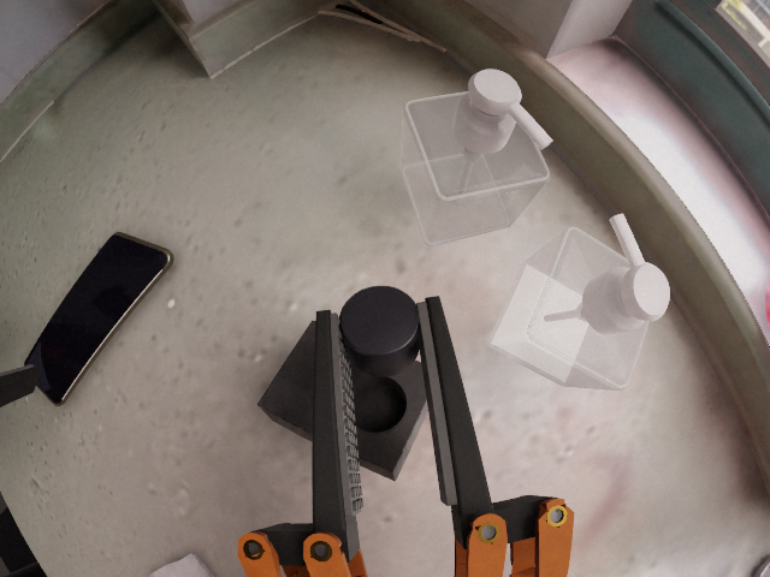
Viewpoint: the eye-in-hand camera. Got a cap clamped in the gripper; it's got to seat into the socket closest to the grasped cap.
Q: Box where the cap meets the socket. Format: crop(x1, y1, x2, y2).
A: crop(290, 260, 490, 460)
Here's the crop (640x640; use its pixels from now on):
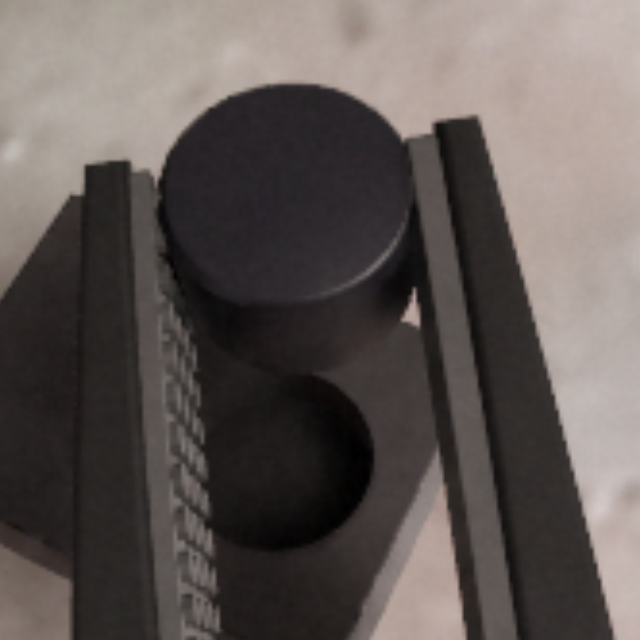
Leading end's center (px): (299, 267)
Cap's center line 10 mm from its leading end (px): (293, 226)
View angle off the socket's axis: 21°

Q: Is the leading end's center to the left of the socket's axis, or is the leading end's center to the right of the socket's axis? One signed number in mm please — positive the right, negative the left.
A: +7.5

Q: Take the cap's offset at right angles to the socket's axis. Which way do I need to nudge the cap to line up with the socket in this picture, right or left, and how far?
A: Left, 7.5 mm
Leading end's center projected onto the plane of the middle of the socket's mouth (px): (318, 395)
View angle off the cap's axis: 26°
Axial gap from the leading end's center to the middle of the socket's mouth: 35.7 mm
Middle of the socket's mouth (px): (273, 456)
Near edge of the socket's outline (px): (291, 549)

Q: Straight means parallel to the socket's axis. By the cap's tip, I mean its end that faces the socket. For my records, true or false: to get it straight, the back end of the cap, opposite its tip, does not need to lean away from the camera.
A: False

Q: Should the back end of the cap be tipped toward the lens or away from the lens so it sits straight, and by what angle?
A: Away from the lens, 4°
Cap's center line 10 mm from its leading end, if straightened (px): (292, 219)
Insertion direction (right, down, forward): [0.07, 0.62, 0.78]

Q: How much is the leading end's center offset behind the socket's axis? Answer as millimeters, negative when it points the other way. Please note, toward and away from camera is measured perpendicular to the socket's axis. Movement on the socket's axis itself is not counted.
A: +7.7

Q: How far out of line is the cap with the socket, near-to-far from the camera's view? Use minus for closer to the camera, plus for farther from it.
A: +7.7 mm
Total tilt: 4°
